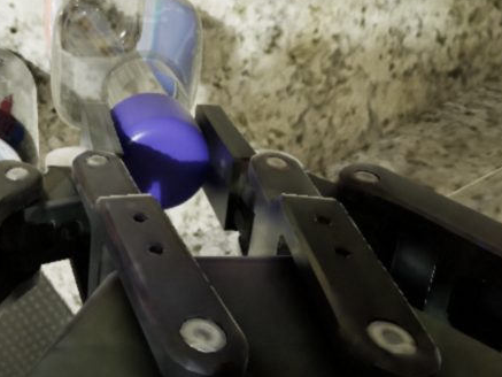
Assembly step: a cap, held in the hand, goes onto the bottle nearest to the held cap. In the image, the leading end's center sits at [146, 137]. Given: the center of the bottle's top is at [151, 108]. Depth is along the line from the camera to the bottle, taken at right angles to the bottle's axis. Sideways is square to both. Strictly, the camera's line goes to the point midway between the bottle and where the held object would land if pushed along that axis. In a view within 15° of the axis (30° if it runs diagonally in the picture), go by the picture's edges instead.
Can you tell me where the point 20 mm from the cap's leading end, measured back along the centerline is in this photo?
[161, 171]

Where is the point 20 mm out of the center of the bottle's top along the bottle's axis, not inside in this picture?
[166, 133]

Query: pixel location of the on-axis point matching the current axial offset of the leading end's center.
[159, 122]

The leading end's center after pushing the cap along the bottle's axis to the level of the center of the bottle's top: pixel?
[139, 122]

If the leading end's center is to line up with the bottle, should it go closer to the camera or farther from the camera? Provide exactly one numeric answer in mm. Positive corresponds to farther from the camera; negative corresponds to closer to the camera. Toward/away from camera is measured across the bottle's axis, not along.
-2.7

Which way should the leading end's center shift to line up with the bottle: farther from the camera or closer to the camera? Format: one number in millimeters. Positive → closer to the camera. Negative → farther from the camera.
2.7

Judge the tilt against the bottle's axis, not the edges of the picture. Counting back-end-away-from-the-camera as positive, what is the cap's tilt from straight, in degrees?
2.9 degrees

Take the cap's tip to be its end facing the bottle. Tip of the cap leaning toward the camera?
Yes

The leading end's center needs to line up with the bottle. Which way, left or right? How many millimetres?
right, 5.8 mm
